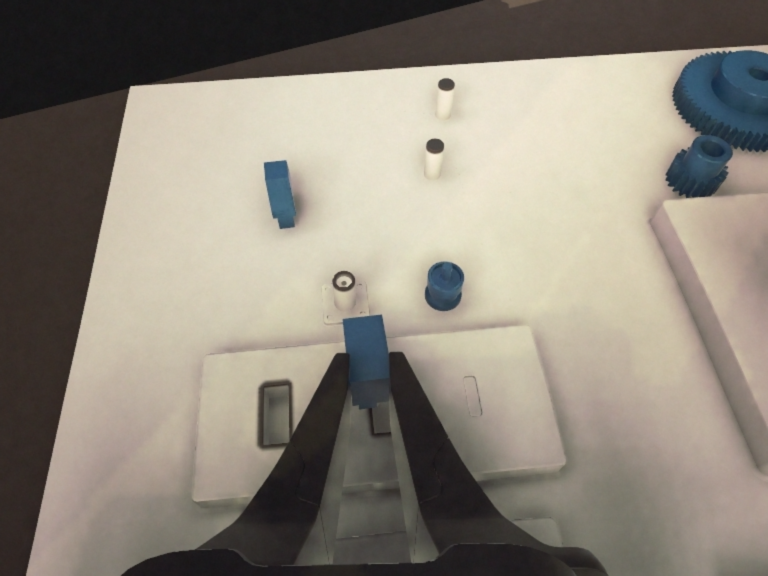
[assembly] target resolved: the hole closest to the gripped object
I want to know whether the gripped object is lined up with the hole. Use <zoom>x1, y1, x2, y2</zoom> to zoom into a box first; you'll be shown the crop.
<zoom>290, 320, 430, 460</zoom>
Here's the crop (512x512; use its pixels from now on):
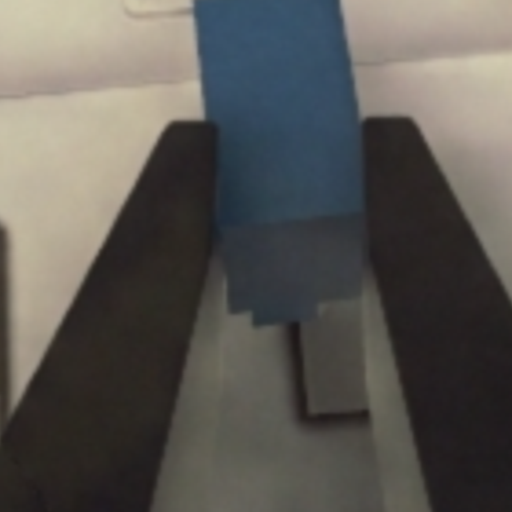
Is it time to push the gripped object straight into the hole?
No. Move the gripped object 6.6 mm right and 4.9 mm towards the camera. Then guide it straight in.
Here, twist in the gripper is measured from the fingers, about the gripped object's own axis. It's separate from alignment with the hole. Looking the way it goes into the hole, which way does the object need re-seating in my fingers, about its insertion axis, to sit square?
Clockwise
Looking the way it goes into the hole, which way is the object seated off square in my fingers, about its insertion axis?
Counterclockwise
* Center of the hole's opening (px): [359, 302]
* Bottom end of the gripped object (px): [284, 235]
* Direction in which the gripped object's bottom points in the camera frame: [-0.01, 0.55, 0.83]
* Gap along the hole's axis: 4.3 mm
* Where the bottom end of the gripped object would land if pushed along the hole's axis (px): [285, 253]
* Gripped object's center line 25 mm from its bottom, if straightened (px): [276, 113]
